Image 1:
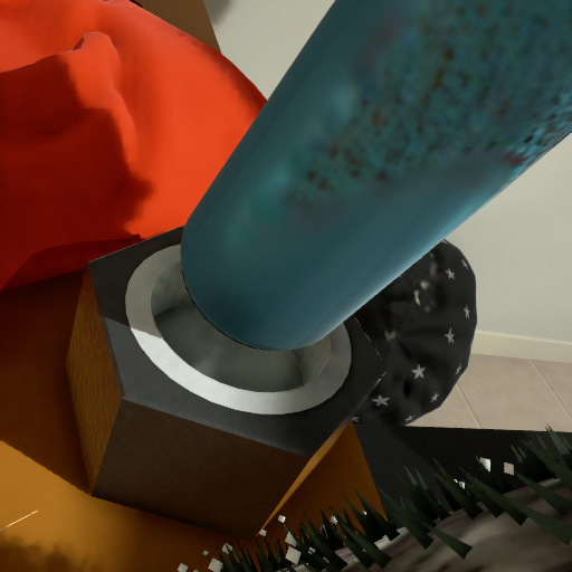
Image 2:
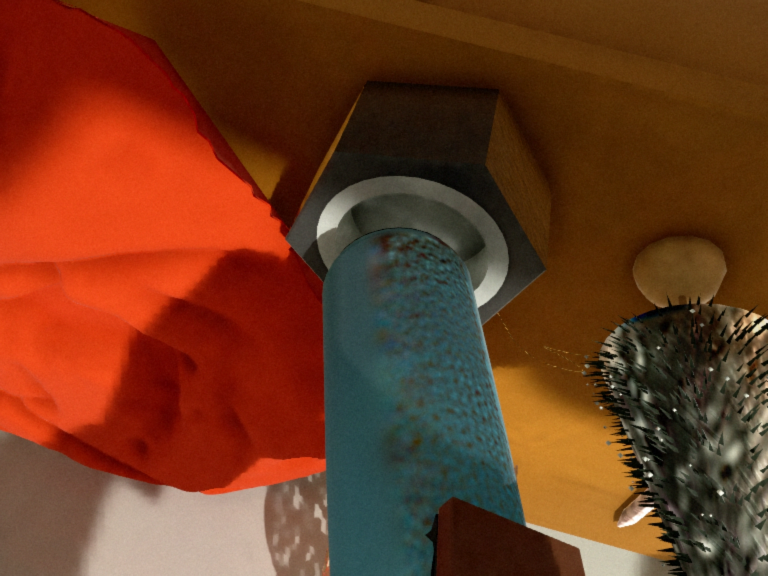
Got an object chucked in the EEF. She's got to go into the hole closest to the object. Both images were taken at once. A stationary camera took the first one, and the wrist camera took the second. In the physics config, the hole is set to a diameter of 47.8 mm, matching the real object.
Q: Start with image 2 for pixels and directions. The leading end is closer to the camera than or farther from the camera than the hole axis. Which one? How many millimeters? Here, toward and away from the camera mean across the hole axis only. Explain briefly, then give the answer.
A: Image 2: leading end at (394, 276), hole at (410, 255)
Image 1: leading end at (253, 280), hole at (244, 316)
Let g be the gap along the axis, d the offset away from image 2's camera, and s the offset to the right in image 2
s ≈ -2.7 mm
In image 2 it looks 7.5 mm out along the axis: 0.71 g + 0.7 d + 0.01 s = 7.5
In image 1 it looks 9.0 mm out along the axis: 0.76 g - 0.27 d - 0.59 s = 9.0
Solving: g = 10.0 mm, d = 0.6 mm
So: 0.6 mm farther
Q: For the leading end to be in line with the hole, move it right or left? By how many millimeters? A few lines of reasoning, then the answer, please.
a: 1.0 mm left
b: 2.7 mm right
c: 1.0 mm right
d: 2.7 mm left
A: Leading end at (394, 276), hole at (410, 255)
Gap along the axis ≈ 9.9 mm
Pushed straight in, it lands at (401, 254)
Its miss has a component of 8.9 px left
Scale that way ≈ 3.25 px/mm
Offset = 8.9 / 3.25 = 2.7 mm
So: b
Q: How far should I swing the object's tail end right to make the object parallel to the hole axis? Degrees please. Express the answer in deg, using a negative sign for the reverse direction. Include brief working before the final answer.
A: Leading end at (394, 276)
50 mm back along its center line: (412, 418)
If it were straight, that would be at (352, 421)
The difference has a component of 56.2 px right
At about 4.12 px/mm, that's 56.2 / 4.12 = 13.6 mm
Its tail end leans asin(13.6 / 50) = 16° that way, so its leading end points left
So: -16
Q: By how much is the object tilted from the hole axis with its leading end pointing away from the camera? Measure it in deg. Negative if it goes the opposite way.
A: 6
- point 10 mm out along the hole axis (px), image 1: (257, 288)
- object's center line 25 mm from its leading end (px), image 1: (306, 222)
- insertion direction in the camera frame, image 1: [-0.36, 0.73, 0.58]
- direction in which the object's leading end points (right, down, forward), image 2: [-0.07, -0.70, 0.71]
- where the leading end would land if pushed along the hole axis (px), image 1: (241, 308)
